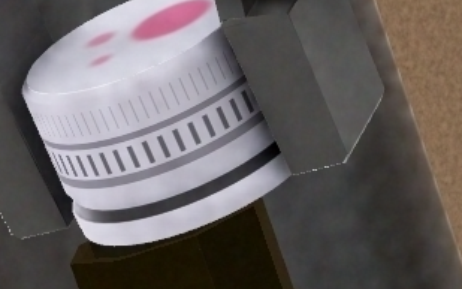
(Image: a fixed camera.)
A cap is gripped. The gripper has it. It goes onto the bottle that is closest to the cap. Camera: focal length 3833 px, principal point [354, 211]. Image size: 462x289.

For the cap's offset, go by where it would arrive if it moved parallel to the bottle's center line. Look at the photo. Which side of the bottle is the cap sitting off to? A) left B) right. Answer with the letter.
B
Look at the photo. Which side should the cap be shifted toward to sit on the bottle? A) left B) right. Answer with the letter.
A
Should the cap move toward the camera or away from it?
away
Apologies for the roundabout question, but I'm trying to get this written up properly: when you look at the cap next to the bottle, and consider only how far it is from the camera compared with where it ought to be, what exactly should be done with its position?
Move it farther from the camera
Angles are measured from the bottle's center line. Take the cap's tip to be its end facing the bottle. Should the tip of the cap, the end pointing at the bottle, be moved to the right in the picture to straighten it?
No
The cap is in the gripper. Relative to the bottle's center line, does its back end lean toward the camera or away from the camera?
Toward
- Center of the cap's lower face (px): [201, 178]
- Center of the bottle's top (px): [164, 226]
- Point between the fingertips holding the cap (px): [193, 161]
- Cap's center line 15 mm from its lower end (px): [148, 62]
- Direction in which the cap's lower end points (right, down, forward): [0.37, 0.86, 0.35]
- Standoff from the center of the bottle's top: 5 mm
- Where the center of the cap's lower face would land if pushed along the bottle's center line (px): [215, 220]
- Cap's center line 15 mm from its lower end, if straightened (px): [157, 53]
